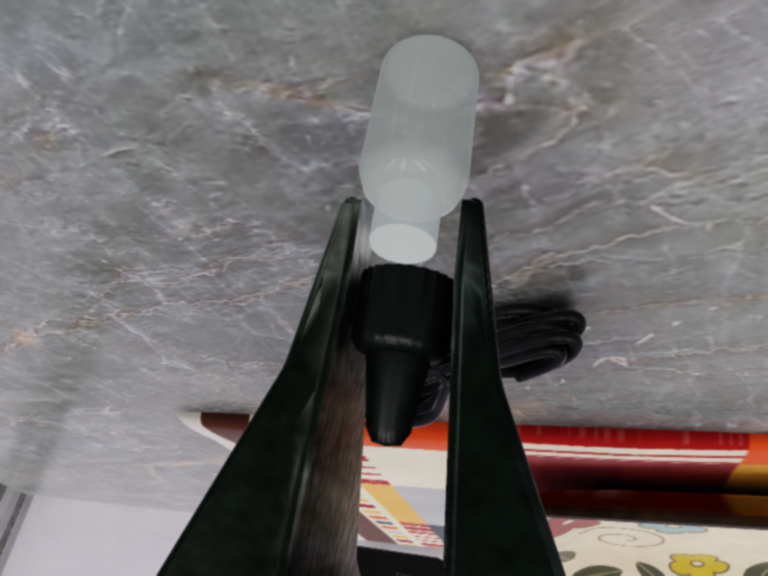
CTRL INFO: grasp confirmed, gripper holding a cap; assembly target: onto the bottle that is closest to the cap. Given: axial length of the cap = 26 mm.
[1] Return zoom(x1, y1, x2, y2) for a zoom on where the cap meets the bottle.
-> zoom(250, 60, 670, 480)
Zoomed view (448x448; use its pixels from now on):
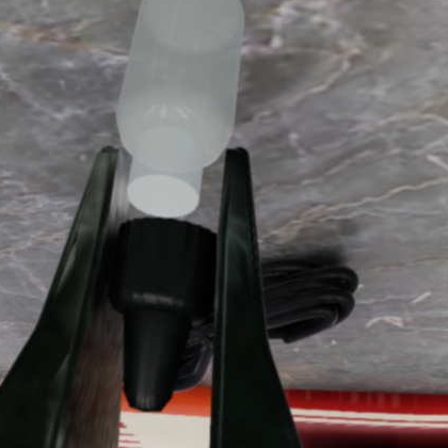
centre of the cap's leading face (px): (169, 234)
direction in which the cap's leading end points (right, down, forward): [0.14, -0.95, 0.29]
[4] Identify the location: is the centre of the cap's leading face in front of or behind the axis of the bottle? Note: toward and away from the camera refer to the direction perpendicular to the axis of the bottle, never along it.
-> in front
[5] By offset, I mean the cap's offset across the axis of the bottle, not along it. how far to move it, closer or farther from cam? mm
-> farther, 3.6 mm
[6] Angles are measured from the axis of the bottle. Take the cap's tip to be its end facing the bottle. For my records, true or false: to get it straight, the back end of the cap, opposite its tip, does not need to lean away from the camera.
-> True
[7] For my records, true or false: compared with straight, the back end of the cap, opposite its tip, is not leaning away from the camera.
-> False
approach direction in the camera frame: [0.14, -0.85, 0.51]
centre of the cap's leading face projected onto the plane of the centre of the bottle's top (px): (177, 185)
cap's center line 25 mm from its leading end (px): (145, 405)
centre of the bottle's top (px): (162, 197)
